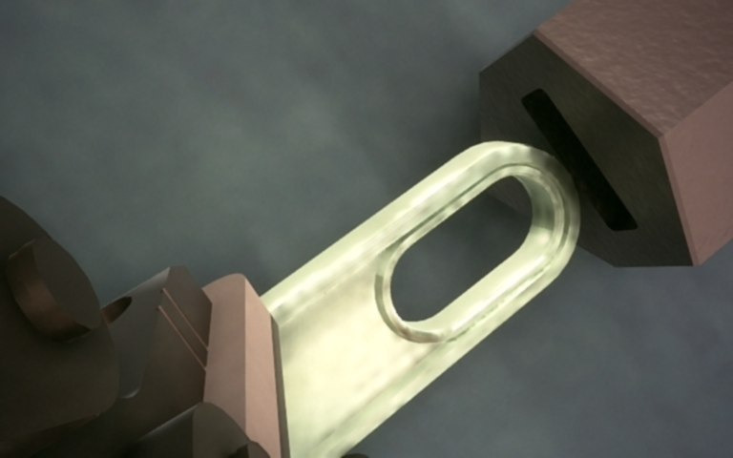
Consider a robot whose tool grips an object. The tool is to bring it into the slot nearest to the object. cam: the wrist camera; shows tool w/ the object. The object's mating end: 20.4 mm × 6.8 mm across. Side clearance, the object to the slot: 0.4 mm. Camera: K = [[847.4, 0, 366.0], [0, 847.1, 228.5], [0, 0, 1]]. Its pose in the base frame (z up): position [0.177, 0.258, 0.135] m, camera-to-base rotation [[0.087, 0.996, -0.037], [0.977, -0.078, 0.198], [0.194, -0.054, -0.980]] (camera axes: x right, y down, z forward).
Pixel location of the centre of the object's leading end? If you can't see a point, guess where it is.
(560, 176)
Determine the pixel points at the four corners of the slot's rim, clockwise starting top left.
(518, 99), (541, 86), (640, 228), (611, 231)
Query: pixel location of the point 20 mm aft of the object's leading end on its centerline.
(445, 265)
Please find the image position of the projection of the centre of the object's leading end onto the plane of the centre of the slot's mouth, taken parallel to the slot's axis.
(562, 174)
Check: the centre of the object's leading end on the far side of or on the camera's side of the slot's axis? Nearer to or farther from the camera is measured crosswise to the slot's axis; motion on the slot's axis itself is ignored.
Far side
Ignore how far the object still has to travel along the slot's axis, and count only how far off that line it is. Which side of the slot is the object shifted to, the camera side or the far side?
The far side, 6.3 mm.
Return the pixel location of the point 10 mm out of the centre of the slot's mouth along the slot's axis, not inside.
(517, 208)
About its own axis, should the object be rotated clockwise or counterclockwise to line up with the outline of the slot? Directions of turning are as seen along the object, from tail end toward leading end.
Counterclockwise
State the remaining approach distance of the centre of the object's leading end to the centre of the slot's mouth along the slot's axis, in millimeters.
0.3 mm
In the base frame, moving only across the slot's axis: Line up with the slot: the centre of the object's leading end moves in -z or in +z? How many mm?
6.3 mm +z
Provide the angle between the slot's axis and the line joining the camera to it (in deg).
65
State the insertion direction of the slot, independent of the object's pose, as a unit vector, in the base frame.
[-0.52, 0.85, 0.00]
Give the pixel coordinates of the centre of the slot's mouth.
(578, 162)
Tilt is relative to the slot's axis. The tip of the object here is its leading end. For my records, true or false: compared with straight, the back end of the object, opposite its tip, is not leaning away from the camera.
True
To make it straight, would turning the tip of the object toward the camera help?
Yes
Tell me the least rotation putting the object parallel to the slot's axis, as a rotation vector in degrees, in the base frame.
[2, 1, 0]
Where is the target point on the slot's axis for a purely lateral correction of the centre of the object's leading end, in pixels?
(576, 163)
